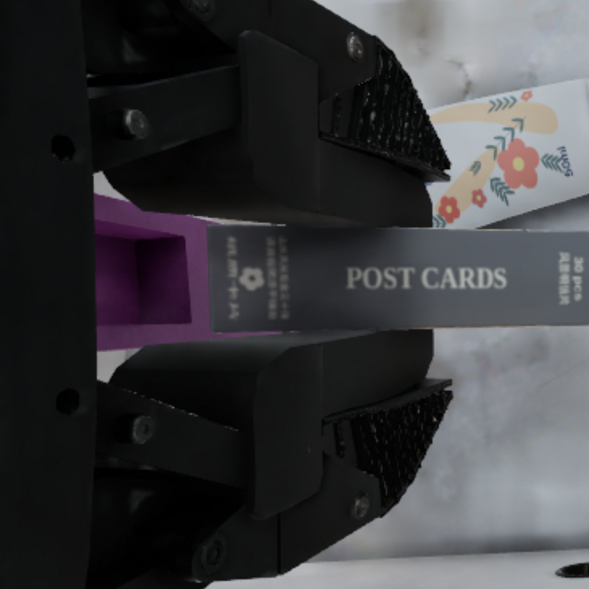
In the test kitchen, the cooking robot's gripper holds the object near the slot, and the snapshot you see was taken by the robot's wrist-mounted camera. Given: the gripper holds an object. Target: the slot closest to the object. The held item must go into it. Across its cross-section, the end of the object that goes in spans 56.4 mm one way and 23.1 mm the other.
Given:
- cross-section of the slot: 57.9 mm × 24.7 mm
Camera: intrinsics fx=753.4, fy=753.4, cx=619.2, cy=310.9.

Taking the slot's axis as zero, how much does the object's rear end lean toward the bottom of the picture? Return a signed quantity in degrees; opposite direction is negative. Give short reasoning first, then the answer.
Leading end at [228, 279]
50 mm back along its center line: [438, 278]
If it were straight, that would be at [433, 263]
The difference has a component of 16.6 px toward the bottom of the picture
At about 3.91 px/mm, that's 16.6 / 3.91 = 4.2 mm
Its rear end leans asin(4.2 / 50) = 5° that way, so its leading end points toward the top of the picture
Answer: 5
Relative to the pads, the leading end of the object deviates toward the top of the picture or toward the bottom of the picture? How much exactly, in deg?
0°
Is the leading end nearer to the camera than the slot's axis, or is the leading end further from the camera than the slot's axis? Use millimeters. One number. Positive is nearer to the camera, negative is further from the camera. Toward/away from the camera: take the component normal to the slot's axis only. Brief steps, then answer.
Leading end at [228, 279], slot at [123, 274]
Gap along the axis ≈ 24.9 mm
Pushed straight in, it lands at [126, 286]
Its miss has a component of 1.3 px further from the camera
Scale that way ≈ 2.57 px/mm
Offset = 1.3 / 2.57 = 0.5 mm
Answer: -0.5
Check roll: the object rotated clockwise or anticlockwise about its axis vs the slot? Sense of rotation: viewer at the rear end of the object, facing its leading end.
Anticlockwise
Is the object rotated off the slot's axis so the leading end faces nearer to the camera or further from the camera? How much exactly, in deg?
Nearer, 17°
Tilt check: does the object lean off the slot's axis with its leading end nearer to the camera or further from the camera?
Nearer
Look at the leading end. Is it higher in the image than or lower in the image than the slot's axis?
Lower
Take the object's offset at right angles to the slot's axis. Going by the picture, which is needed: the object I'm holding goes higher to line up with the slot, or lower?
higher
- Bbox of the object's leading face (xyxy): [205, 223, 246, 333]
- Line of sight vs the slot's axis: 58°
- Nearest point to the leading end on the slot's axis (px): [226, 266]
